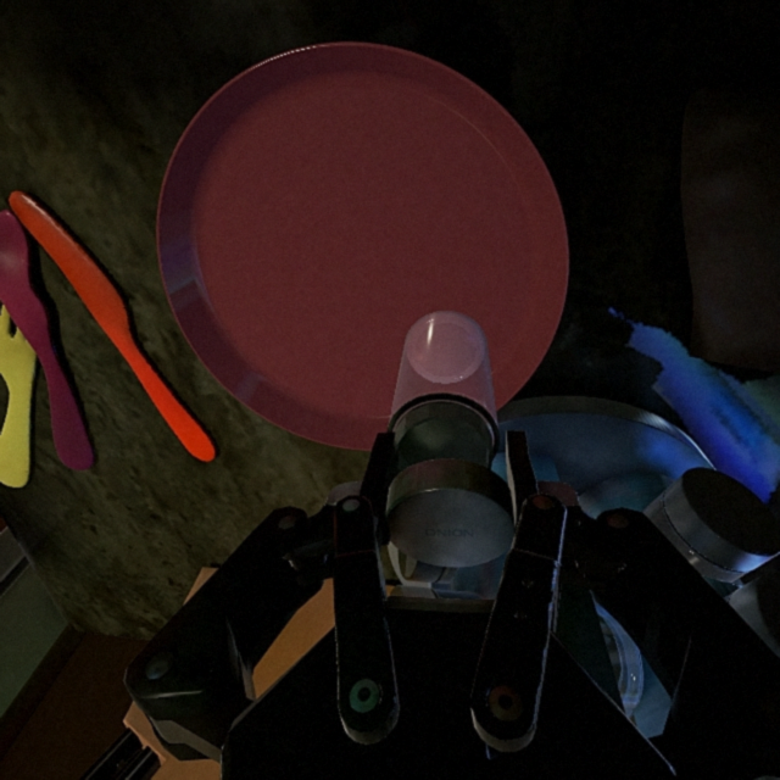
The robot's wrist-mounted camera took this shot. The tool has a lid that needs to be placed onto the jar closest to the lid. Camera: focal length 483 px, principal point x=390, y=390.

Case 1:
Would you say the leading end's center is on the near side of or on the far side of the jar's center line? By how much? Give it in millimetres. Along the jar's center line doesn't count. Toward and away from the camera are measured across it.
far side, 7.7 mm

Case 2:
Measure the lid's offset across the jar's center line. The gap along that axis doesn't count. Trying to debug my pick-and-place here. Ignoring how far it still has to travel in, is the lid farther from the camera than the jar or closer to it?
Farther

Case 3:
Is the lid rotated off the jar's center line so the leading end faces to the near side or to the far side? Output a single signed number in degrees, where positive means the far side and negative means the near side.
-6.3

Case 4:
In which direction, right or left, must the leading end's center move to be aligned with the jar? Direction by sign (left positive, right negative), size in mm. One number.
3.1

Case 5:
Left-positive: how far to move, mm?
3.1 mm

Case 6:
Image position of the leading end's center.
x=449, y=501

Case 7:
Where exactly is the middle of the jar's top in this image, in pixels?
x=441, y=458

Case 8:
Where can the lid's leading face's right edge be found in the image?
x=512, y=504

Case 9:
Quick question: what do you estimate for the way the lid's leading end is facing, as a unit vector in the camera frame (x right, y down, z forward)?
[0.11, -0.62, 0.77]

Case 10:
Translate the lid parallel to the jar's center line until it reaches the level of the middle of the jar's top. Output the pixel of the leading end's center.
x=449, y=474
